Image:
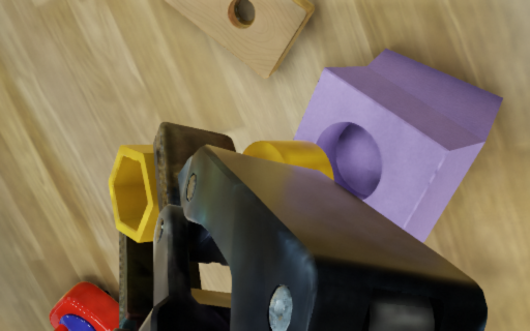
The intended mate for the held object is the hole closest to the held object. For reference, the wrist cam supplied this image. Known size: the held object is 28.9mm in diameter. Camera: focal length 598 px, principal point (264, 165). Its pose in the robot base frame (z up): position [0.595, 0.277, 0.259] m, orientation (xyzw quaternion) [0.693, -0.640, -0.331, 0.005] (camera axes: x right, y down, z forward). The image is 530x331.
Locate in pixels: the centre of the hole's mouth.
(346, 162)
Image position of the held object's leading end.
(305, 181)
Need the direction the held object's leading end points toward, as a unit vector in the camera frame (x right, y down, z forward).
[0.79, -0.03, 0.62]
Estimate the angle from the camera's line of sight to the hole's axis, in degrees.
35.4 degrees
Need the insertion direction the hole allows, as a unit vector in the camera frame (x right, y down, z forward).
[0.67, -0.13, 0.73]
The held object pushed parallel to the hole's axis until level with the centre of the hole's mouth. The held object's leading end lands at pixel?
(343, 172)
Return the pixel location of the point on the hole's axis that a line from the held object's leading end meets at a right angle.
(308, 171)
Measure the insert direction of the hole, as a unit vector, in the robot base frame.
[-0.25, -0.27, -0.93]
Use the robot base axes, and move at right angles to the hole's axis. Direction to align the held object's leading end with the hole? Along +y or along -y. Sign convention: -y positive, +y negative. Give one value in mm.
+0.8
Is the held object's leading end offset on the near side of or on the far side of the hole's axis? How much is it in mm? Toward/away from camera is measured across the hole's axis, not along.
Far side, 2.4 mm
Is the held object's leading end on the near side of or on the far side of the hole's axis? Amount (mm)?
Far side, 2.4 mm
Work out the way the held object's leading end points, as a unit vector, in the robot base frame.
[-0.29, -0.44, -0.85]
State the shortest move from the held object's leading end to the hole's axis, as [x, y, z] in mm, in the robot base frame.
[3.9, -0.8, -0.8]
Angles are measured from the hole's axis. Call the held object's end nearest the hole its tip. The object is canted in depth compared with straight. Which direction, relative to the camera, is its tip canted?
Toward the camera
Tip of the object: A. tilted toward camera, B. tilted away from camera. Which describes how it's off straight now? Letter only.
A
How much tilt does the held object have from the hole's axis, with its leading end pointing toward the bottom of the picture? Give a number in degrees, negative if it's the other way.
+7.3
